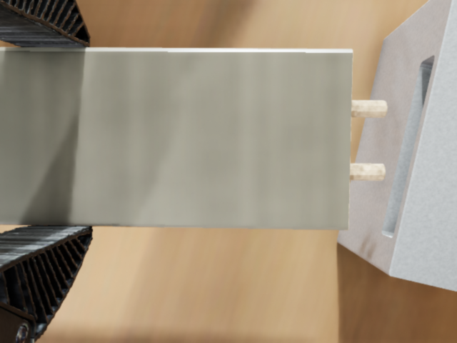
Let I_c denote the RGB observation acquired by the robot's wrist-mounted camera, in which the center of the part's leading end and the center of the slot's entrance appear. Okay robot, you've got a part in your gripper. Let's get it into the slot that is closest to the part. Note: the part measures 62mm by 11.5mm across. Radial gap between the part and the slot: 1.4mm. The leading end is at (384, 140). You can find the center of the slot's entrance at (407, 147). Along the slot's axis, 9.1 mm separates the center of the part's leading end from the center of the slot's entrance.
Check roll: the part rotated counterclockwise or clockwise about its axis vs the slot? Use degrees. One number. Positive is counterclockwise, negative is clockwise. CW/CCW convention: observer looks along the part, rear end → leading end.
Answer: -4
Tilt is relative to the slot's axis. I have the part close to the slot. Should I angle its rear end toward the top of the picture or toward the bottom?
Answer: Top
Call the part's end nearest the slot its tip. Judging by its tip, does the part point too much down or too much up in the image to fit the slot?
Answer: up
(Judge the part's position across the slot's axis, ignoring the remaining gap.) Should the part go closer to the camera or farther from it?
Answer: Farther
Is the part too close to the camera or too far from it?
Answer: Too close
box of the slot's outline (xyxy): [381, 53, 435, 238]
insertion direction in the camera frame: [0.97, 0.23, 0.00]
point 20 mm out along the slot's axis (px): (352, 134)
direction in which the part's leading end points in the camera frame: [1.00, 0.01, -0.03]
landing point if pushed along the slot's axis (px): (410, 146)
